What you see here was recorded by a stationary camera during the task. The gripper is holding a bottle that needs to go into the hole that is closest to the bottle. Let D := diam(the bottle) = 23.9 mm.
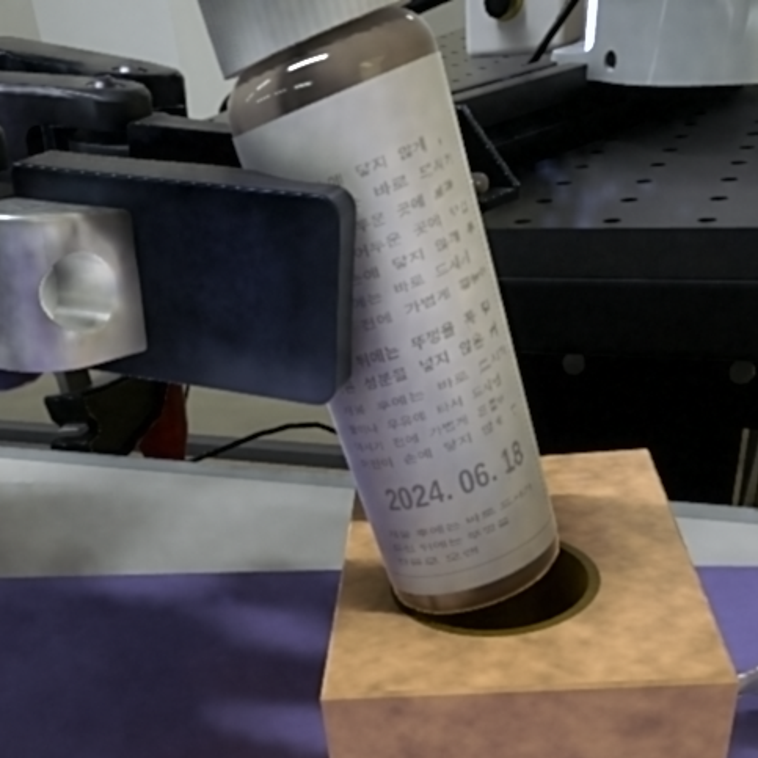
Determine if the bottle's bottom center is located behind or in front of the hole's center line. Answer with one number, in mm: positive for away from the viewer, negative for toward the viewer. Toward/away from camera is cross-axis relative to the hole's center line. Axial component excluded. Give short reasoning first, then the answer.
Bottom at (478, 574), hole at (493, 580)
Gap along the axis ≈ 2.5 mm
Pushed straight in, it lands at (478, 589)
Its miss has a component of 9.0 px toward the viewer
Scale that way ≈ 3.54 px/mm
Offset = 9.0 / 3.54 = 2.5 mm
Answer: -2.5

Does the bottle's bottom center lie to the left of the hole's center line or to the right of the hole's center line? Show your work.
Bottom at (478, 574), hole at (493, 580)
Gap along the axis ≈ 2.5 mm
Pushed straight in, it lands at (478, 589)
Its miss has a component of 15.4 px to the left
Scale that way ≈ 7.06 px/mm
Offset = 15.4 / 7.06 = 2.2 mm
Answer: left

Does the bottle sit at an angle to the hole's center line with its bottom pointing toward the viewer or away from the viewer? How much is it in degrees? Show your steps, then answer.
If it were straight, the bottle would be seen about 61° from end-on
It's seen about 66° from end-on
Its tail end leans 66 - 61 = 5° away from the viewer, so its bottom points toward the viewer
Answer: 5° toward

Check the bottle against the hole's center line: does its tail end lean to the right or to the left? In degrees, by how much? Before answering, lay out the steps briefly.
Bottom at (478, 574)
50 mm back along its center line: (361, 186)
If it were straight, that would be at (467, 165)
The difference has a component of 108.2 px to the left
At about 9.04 px/mm, that's 108.2 / 9.04 = 12.0 mm
Its tail end leans asin(12.0 / 50) = 14° that way, so its bottom points to the right
Answer: 14° left
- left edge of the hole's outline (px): (401, 584)
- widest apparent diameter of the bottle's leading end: 168 px
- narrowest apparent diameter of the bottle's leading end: 69 px
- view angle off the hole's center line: 60°
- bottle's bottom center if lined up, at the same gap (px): (493, 564)
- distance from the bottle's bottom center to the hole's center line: 3.3 mm
